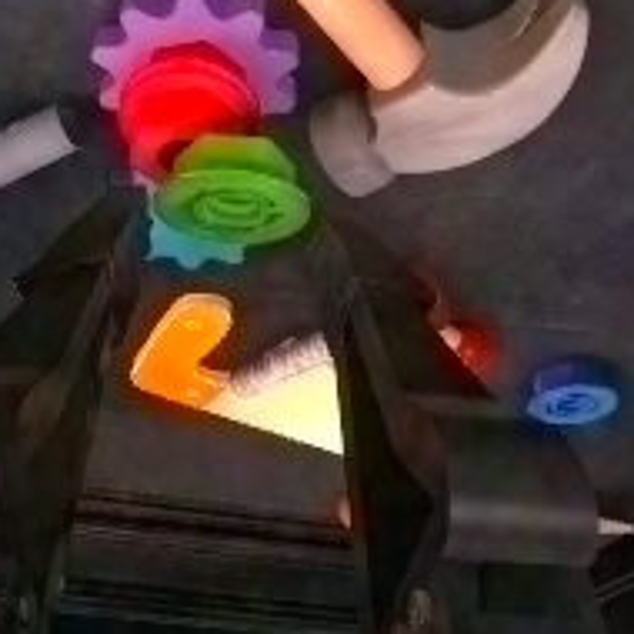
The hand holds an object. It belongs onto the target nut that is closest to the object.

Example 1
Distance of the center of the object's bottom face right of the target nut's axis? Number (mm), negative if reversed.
+12
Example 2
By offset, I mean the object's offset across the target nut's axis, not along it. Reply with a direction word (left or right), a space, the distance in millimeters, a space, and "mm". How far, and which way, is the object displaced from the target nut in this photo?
right 12 mm
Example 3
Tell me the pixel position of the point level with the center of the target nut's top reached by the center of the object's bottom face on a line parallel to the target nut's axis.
(234, 149)
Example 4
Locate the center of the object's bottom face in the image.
(234, 163)
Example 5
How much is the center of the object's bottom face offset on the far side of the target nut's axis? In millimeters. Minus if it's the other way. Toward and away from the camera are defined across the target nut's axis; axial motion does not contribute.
-5
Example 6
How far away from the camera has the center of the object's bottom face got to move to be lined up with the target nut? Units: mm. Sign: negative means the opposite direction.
+5
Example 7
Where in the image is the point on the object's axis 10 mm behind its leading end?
(231, 202)
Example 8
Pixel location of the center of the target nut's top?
(184, 159)
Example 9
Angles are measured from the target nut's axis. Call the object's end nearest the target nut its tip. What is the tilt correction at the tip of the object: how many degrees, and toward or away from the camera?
11° away from the camera
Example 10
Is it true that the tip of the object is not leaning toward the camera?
No
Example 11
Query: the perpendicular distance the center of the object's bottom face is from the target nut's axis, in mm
13 mm
